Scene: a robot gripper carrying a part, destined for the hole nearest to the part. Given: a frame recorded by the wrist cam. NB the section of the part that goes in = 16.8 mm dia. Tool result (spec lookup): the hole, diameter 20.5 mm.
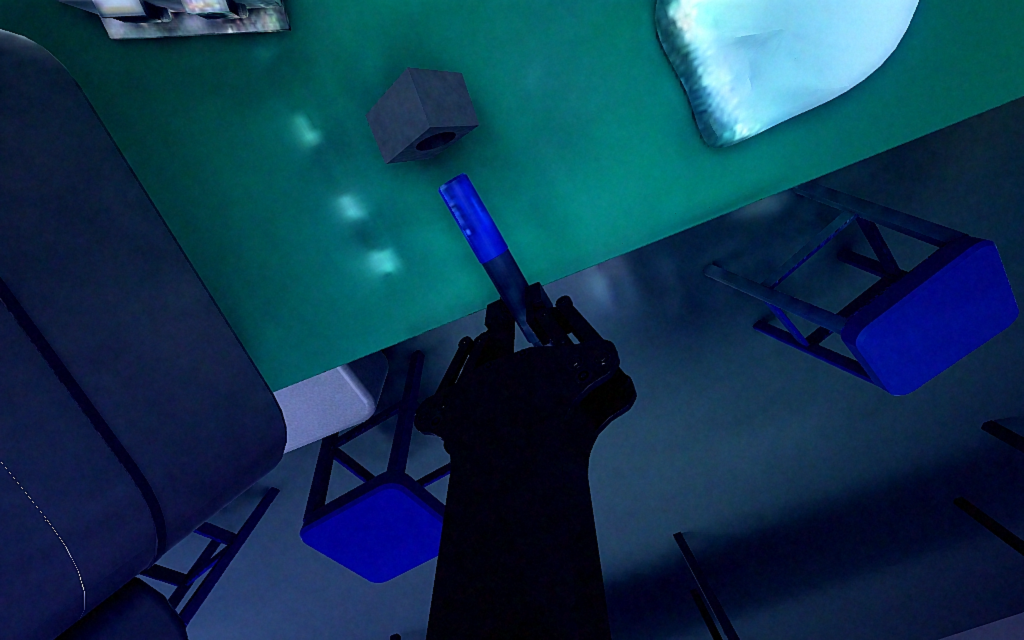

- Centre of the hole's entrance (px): (435,141)
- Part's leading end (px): (451,180)
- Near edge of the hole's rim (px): (433,135)
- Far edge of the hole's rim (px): (438,147)
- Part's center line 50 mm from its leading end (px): (501,267)
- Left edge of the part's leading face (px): (436,189)
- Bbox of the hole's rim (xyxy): [415, 131, 455, 150]
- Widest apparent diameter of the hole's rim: 42 px
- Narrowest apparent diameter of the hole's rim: 13 px
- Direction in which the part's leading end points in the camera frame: [-0.49, -0.81, -0.33]
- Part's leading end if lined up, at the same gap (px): (450,181)
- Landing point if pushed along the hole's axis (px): (436,140)
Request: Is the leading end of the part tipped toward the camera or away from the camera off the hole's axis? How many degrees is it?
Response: Toward, 6°
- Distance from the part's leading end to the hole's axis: 2.0 mm
